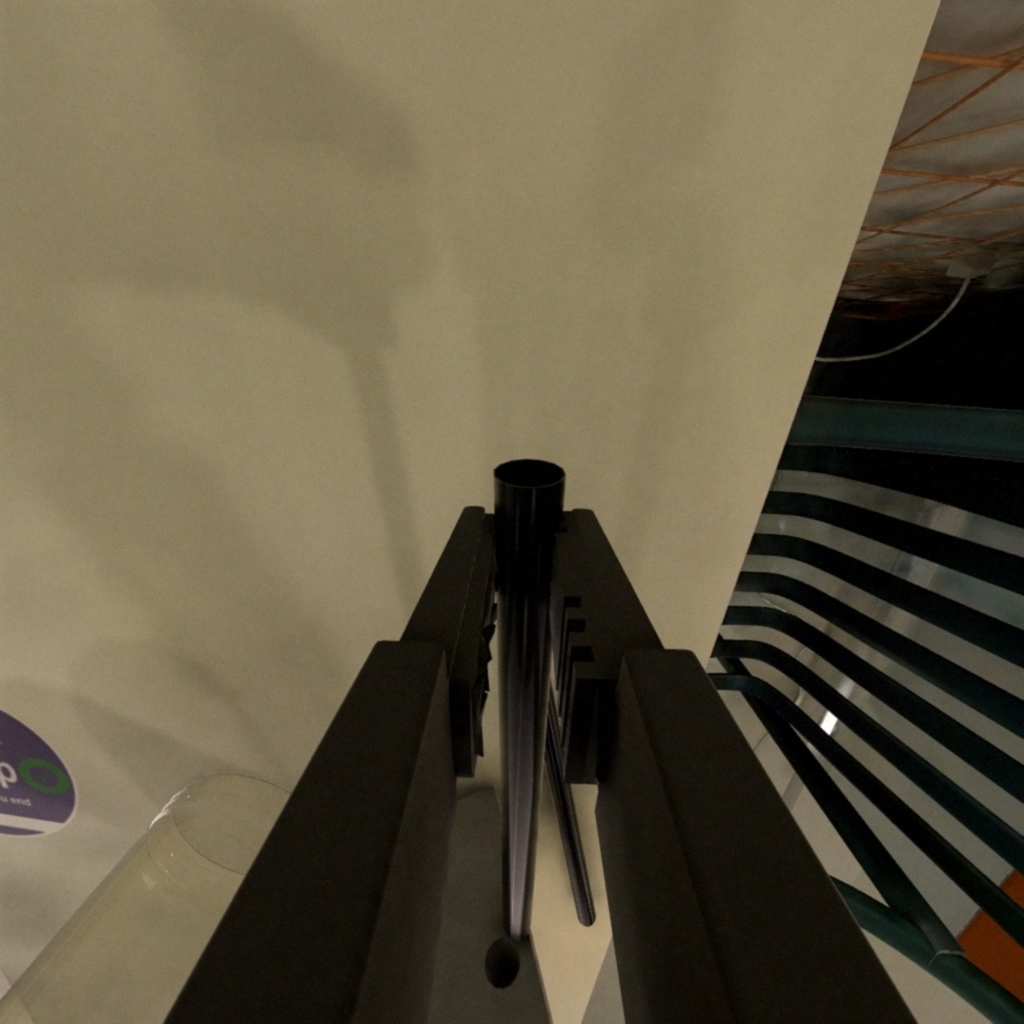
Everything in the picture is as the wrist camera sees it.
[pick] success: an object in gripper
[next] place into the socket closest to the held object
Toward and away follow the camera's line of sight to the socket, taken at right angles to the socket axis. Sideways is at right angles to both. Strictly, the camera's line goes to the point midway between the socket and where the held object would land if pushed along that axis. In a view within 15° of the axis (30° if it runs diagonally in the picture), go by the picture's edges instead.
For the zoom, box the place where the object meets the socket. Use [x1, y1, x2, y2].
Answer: [410, 830, 600, 1020]
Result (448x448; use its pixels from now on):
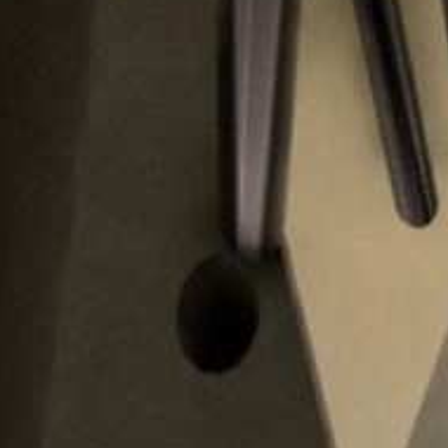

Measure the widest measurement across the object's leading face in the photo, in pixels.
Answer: 94 px

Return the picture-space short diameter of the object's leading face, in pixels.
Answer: 65 px

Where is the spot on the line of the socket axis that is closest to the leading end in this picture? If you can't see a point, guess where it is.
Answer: (215, 304)

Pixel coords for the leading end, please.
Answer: (252, 213)

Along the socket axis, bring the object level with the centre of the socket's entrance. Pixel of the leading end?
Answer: (254, 219)

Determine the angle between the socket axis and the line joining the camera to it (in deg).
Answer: 25°

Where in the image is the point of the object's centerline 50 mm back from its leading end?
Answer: (255, 90)

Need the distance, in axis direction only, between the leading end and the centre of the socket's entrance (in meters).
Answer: 0.0018 m

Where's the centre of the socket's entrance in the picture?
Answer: (217, 310)

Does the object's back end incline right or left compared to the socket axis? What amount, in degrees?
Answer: Right, 6°

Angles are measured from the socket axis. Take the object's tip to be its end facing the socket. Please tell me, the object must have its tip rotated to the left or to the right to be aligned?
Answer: To the right.

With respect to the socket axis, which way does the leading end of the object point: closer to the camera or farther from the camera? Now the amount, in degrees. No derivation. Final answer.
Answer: Farther, 14°

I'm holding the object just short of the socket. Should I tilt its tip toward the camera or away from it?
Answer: Toward the camera.

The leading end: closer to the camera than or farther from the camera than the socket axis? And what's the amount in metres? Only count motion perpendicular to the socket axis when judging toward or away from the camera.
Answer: Farther, 0.0074 m

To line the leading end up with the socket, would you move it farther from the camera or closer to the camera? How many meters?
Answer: Closer, 0.0074 m
